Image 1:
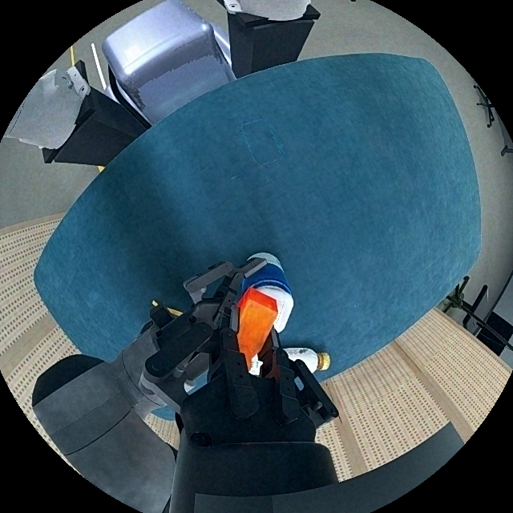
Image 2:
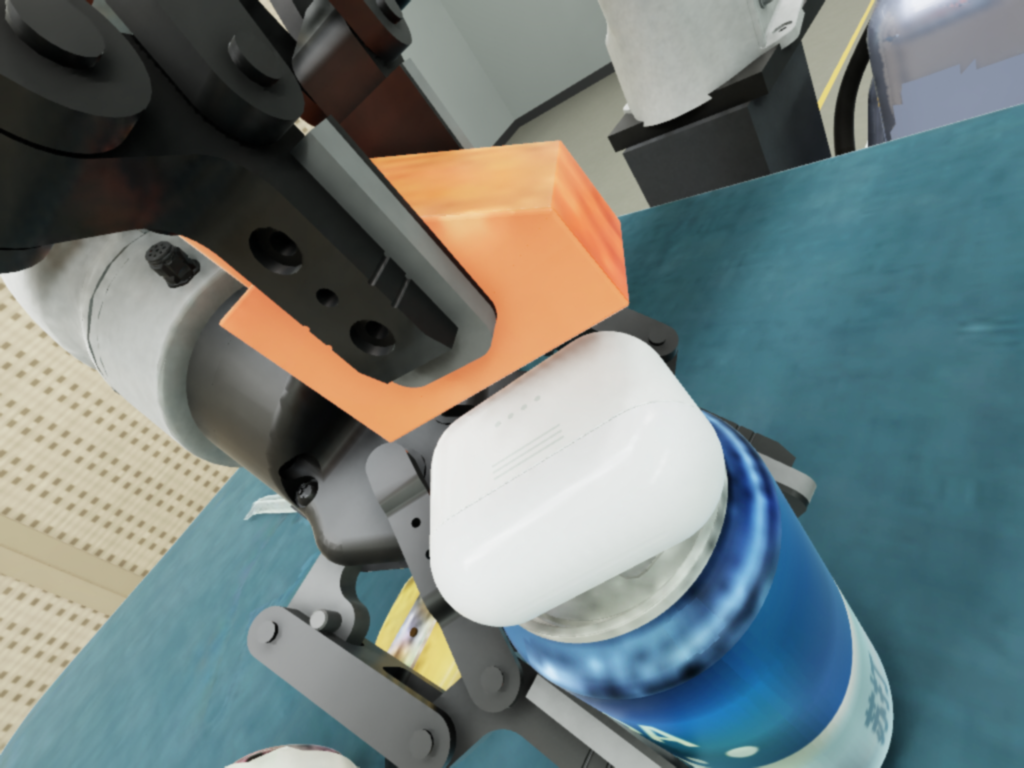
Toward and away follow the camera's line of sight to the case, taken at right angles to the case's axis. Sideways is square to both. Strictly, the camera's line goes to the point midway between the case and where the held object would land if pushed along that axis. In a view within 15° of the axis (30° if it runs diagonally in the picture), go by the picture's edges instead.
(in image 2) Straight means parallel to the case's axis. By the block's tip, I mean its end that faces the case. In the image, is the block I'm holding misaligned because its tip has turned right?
Yes
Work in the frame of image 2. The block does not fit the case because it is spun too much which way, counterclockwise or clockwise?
clockwise
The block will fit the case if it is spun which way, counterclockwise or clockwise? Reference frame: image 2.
counterclockwise
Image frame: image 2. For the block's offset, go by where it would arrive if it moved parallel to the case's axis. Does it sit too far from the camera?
Yes.
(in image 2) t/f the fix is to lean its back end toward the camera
true
